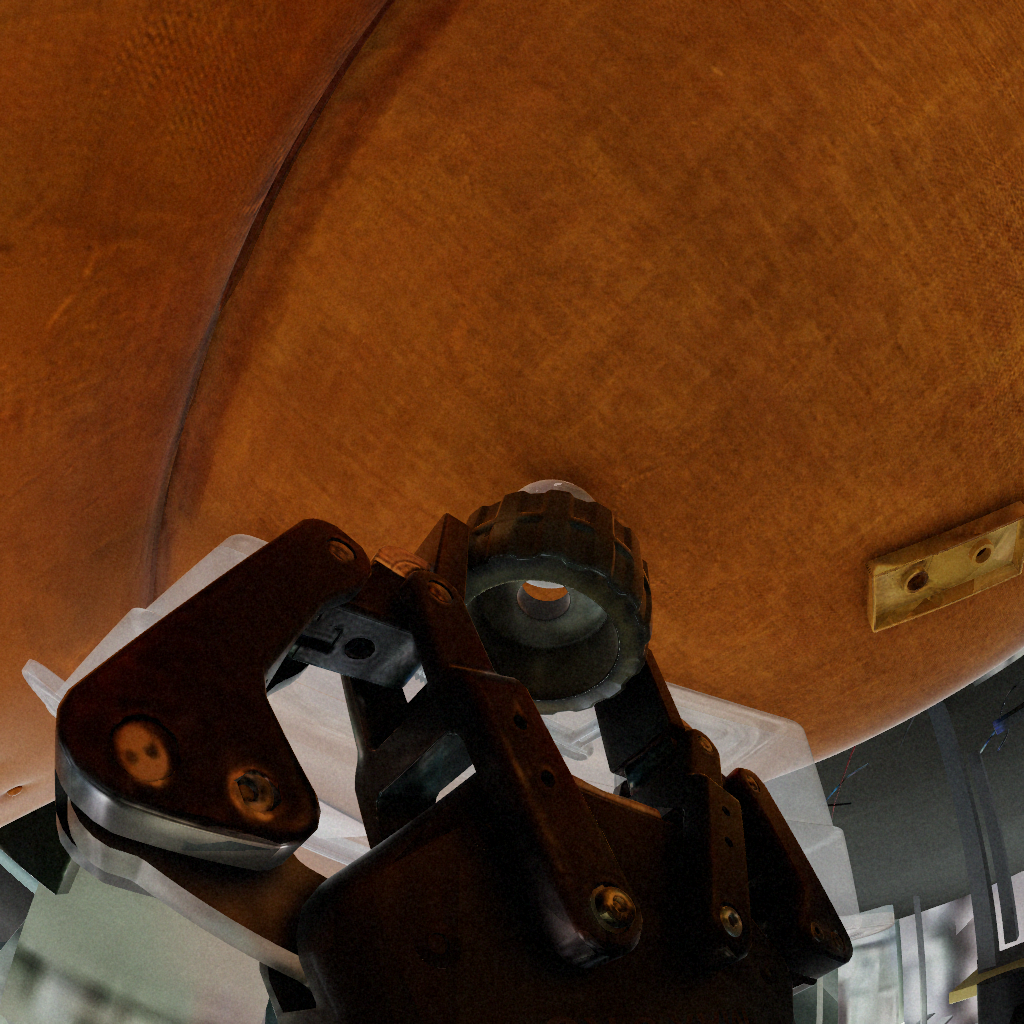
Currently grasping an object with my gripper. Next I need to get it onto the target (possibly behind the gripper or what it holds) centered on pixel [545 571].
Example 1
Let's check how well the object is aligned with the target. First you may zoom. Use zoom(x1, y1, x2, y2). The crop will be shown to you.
zoom(420, 460, 700, 740)
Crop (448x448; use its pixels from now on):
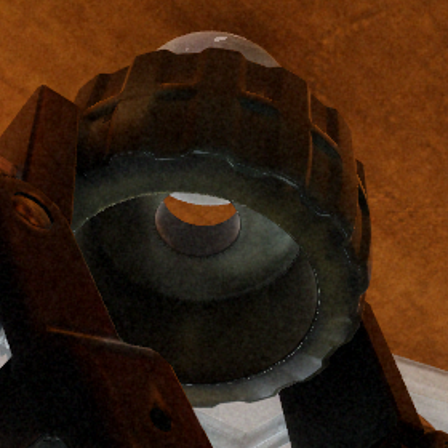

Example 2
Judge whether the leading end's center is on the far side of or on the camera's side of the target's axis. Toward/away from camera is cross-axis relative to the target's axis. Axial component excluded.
Camera's side

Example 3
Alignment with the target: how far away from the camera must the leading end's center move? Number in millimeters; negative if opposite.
2.8

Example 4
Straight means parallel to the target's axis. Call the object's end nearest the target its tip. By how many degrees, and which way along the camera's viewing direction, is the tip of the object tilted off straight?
10° away from the camera

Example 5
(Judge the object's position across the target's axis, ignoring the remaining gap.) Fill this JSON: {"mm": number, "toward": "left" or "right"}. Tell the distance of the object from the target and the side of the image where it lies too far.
{"mm": 0.6, "toward": "right"}
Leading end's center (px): (202, 191)
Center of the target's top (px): (200, 178)
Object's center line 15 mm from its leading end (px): (194, 241)
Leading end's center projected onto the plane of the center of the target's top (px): (205, 169)
